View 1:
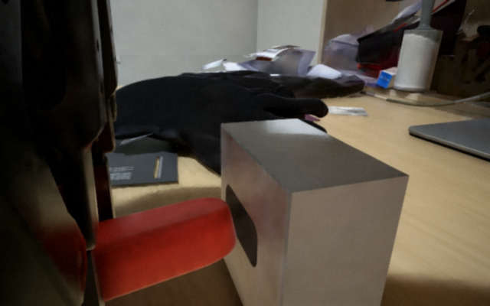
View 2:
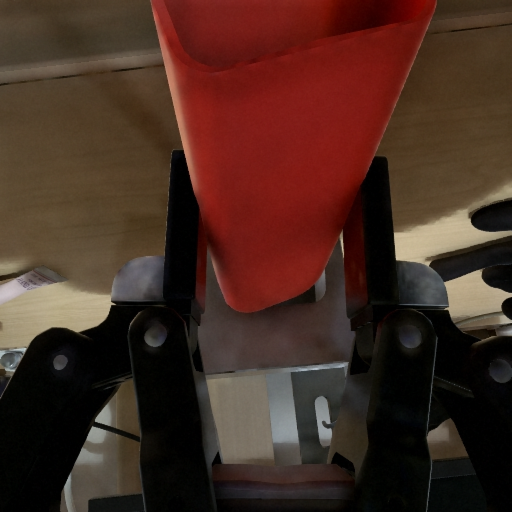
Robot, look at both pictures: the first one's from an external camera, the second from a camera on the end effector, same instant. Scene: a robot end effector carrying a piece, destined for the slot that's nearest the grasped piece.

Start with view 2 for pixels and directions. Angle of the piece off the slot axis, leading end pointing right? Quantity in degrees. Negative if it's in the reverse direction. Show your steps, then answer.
Leading end at (269, 288)
50 mm back along its center line: (277, 214)
If it were straight, that would be at (273, 242)
The difference has a component of 4.4 px right
At about 3.77 px/mm, that's 4.4 / 3.77 = 1.2 mm
Its tail end leans asin(1.2 / 50) = 1° that way, so its leading end points left
So: -1

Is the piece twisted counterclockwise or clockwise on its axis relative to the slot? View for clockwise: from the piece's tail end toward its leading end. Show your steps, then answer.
Across its leading end, its midline runs from (243, 298) to (295, 279)
Matched to the slot, that would run from (241, 290) to (297, 286)
So it's rolled about 17° counterclockwise
So: counterclockwise

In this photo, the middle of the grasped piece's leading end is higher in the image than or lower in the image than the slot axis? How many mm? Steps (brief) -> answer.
Leading end at (269, 288), slot at (274, 282)
Gap along the axis ≈ 4.0 mm
Pushed straight in, it lands at (269, 291)
Its miss has a component of 8.1 px down in the image
Scale that way ≈ 2.53 px/mm
Offset = 8.1 / 2.53 = 3.2 mm
So: lower, 3.2 mm

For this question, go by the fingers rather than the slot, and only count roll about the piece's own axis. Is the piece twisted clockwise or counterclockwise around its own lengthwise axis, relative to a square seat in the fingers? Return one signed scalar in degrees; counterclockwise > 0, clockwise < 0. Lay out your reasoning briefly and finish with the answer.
Across its leading end, its midline runs from (243, 298) to (295, 279)
Square in the fingers, that would run from (241, 288) to (297, 288)
So it's rolled about 22° counterclockwise
So: 22

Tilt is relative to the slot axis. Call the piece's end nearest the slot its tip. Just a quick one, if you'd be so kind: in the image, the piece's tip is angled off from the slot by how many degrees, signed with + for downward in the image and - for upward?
+9°
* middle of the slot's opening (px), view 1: (239, 220)
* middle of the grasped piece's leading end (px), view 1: (231, 219)
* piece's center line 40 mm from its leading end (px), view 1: (121, 250)
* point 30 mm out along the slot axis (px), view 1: (159, 234)
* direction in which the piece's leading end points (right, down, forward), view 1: [0.95, -0.23, 0.22]
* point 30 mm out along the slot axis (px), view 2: (277, 258)
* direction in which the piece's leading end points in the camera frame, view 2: [-0.01, 0.47, 0.88]
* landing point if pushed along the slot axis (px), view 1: (241, 217)

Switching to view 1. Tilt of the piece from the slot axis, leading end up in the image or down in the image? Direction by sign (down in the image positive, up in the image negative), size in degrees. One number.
-7

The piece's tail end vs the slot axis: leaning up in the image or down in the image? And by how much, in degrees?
down, 7 degrees
